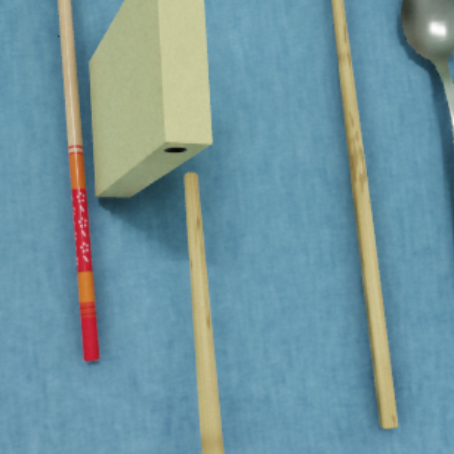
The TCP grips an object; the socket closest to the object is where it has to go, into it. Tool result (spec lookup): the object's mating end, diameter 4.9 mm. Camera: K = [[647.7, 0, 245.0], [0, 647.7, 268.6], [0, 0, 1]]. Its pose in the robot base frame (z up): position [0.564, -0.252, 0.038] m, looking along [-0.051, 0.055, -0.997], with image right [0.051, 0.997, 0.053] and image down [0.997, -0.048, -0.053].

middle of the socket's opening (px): [175, 150]
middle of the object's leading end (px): [190, 173]
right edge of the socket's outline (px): [185, 149]
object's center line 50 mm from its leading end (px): [204, 346]
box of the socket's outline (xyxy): [165, 147, 185, 152]
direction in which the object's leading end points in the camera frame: [-0.09, -0.97, 0.23]
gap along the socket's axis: 7 mm
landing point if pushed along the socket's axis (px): [189, 149]
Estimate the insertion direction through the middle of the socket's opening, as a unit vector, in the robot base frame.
[-1.00, -0.01, 0.00]
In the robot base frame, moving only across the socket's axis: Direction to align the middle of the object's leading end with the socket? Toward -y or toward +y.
-y
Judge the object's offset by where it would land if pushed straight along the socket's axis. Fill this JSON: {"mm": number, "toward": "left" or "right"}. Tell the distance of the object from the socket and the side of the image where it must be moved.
{"mm": 4, "toward": "left"}
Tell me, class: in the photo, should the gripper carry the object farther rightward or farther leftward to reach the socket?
It should carry it farther leftward.
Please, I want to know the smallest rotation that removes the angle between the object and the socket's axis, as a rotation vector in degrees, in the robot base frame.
[0, 10, -1]
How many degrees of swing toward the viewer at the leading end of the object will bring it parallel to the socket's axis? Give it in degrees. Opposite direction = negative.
10
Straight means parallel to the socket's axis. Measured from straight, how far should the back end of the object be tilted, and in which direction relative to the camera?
10°, away from the camera
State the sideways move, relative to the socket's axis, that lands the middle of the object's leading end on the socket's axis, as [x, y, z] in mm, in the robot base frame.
[0.0, -4.0, 0.1]
